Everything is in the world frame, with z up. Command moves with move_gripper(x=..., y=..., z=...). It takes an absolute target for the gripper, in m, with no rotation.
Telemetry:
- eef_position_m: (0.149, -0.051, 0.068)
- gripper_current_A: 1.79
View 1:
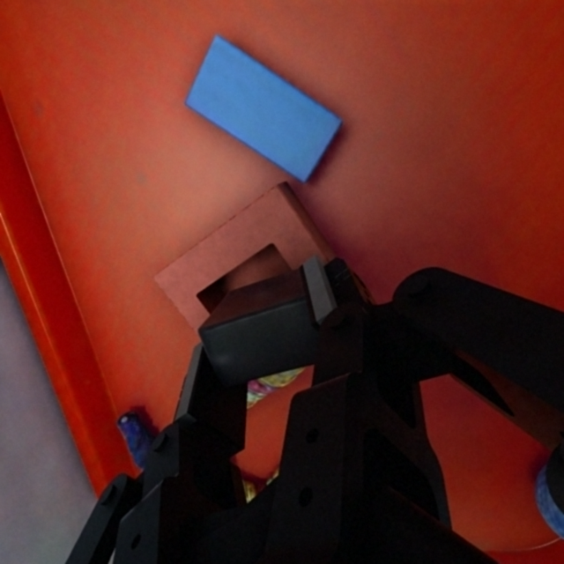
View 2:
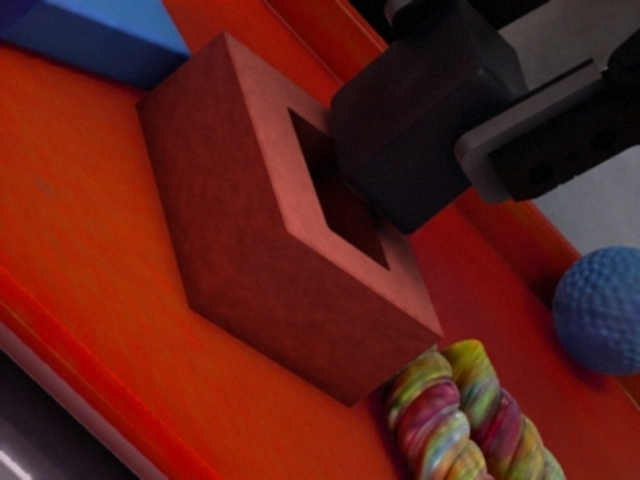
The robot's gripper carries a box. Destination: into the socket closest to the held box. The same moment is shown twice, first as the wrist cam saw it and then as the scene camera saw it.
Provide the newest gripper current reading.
1.79 A
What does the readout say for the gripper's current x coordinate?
0.149 m
